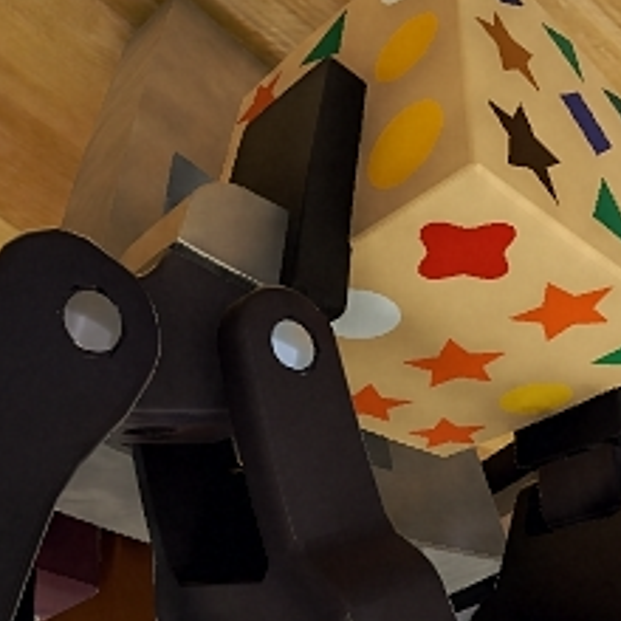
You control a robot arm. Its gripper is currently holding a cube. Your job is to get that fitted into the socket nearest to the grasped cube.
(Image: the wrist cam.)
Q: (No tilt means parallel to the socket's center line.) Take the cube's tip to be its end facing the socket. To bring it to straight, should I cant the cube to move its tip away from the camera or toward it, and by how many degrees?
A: Tip toward the camera, 14°

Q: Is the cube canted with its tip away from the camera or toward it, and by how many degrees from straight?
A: Tip away from the camera, 14°

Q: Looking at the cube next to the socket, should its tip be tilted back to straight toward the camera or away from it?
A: Its tip should be tilted back toward the camera.

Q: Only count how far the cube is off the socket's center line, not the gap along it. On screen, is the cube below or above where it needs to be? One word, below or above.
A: below

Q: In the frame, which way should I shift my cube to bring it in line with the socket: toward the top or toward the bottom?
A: top

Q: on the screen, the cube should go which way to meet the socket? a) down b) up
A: b

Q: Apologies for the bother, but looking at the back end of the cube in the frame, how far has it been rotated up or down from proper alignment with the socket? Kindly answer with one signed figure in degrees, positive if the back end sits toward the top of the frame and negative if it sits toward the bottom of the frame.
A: -4°

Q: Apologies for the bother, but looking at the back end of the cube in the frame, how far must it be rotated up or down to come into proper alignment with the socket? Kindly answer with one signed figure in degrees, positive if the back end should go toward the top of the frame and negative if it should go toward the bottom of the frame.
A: +4°

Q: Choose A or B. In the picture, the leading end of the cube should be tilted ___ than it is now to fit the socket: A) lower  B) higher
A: A

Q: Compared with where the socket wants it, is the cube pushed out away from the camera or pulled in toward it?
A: Pulled in
